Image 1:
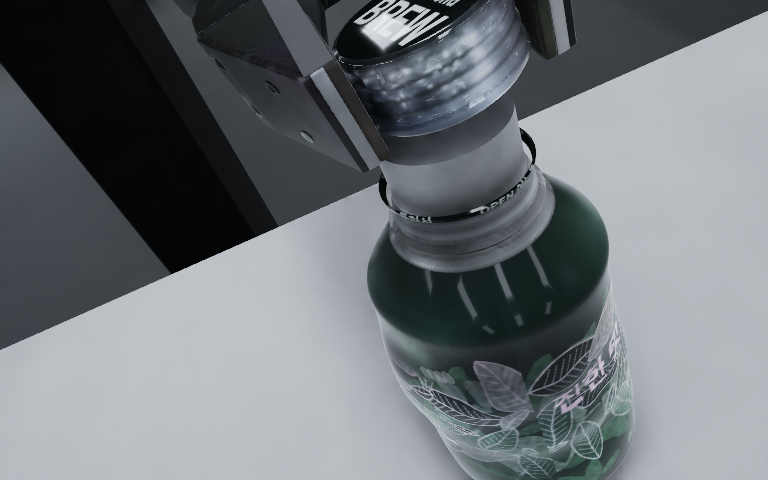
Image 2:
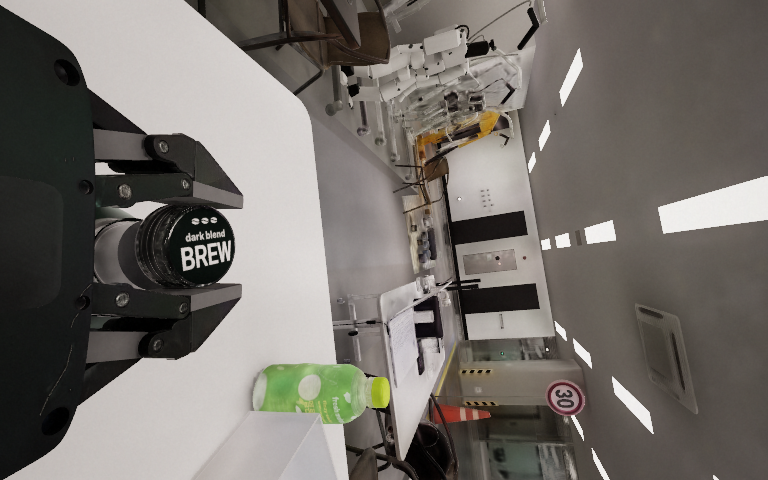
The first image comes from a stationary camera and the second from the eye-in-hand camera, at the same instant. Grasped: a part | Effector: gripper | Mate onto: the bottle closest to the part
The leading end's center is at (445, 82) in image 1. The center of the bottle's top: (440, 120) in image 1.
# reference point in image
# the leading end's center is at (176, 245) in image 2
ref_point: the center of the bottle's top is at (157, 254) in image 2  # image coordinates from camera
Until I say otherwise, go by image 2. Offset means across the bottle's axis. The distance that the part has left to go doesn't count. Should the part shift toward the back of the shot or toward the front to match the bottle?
Toward the front
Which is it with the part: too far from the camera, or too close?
Too far from the camera, 2.5 mm.
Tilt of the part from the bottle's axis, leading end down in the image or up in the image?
Up
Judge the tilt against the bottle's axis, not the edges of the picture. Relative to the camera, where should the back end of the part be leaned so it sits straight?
Away from the camera
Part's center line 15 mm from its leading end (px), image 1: (417, 20)
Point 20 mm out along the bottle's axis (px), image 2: (190, 249)
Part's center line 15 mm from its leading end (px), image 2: (201, 245)
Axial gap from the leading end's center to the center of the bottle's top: 9.2 mm
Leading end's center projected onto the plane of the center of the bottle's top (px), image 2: (161, 248)
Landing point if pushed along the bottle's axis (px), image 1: (455, 118)
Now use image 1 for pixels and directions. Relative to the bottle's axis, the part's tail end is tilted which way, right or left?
Left
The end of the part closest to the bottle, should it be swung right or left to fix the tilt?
It should be swung left.
